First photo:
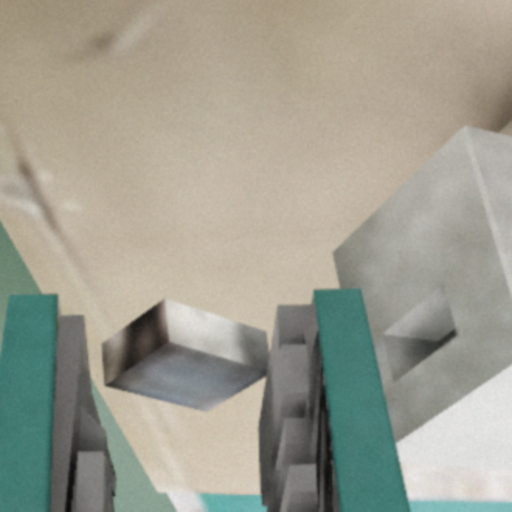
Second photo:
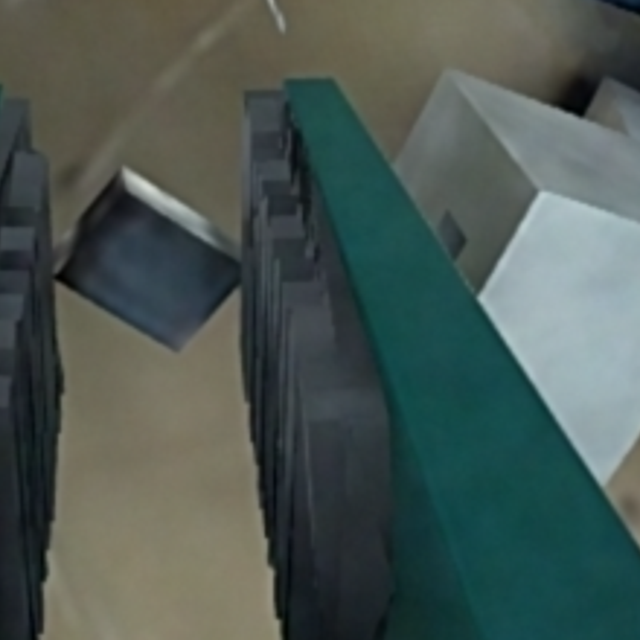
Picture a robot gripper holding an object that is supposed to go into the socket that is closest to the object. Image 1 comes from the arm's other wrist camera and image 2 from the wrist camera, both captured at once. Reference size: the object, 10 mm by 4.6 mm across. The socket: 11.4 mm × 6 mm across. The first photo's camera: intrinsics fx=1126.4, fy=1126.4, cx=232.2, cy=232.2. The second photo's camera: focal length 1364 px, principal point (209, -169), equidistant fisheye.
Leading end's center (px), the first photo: (236, 372)
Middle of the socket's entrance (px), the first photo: (418, 334)
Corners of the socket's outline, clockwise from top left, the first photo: (382, 333), (443, 283), (457, 335), (393, 383)
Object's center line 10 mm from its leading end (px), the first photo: (158, 349)
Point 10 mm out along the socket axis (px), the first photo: (339, 323)
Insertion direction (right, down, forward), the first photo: [0.88, 0.15, 0.46]
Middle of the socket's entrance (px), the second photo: (427, 276)
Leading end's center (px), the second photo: (211, 298)
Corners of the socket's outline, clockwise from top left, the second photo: (447, 208), (467, 240), (406, 344), (389, 309)
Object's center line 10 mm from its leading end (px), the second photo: (116, 240)
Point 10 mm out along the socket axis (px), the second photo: (331, 245)
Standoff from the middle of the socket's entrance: 18.9 mm
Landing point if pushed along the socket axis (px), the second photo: (400, 355)
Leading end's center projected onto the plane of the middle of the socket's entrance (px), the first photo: (387, 388)
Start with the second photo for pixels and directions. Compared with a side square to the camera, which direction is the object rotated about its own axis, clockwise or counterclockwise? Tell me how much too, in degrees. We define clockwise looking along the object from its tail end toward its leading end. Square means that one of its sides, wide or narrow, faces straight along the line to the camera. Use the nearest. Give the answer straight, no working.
Clockwise, 21°
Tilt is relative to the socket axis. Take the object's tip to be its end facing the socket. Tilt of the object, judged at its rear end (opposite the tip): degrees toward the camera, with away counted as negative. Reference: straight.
5°
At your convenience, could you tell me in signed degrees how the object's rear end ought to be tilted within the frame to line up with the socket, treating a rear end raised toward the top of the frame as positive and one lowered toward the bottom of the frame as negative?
-13°
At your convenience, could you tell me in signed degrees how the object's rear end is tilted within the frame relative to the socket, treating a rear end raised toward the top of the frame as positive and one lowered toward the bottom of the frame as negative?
+13°
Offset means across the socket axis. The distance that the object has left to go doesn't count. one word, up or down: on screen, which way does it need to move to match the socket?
up
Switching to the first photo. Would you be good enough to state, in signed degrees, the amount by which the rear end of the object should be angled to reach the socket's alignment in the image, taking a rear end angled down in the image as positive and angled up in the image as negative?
+8°
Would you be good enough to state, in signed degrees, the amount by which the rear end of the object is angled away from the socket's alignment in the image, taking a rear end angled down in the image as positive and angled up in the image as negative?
-8°
